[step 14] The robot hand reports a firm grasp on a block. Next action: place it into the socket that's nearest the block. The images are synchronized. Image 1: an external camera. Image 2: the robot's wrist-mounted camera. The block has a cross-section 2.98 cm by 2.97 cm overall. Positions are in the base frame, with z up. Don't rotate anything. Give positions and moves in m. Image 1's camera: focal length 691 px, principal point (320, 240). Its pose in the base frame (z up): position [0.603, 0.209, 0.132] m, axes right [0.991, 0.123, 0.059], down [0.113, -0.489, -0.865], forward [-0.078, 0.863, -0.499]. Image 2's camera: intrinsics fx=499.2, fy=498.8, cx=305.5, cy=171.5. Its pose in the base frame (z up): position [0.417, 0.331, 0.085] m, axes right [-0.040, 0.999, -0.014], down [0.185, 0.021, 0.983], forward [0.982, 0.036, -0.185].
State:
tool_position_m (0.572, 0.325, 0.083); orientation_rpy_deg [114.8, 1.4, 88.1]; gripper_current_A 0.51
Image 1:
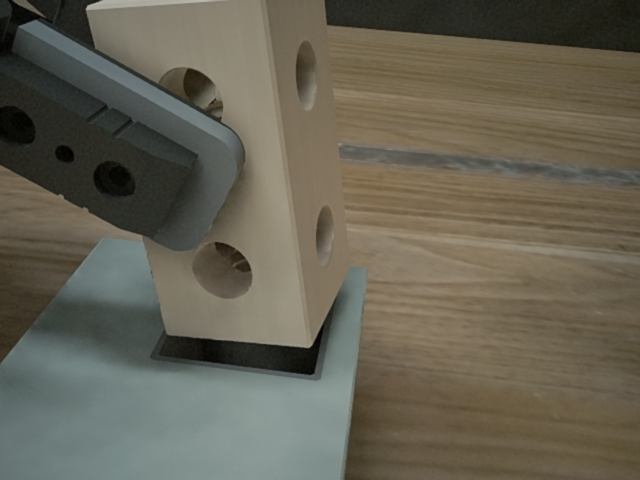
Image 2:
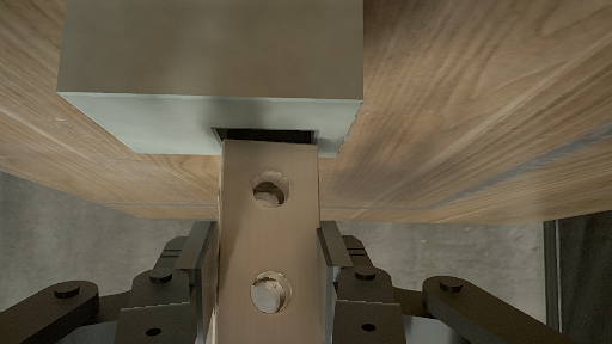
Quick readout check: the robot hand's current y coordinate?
0.325

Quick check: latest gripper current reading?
0.51 A

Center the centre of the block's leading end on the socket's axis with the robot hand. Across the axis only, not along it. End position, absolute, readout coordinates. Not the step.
(0.569, 0.325, 0.083)
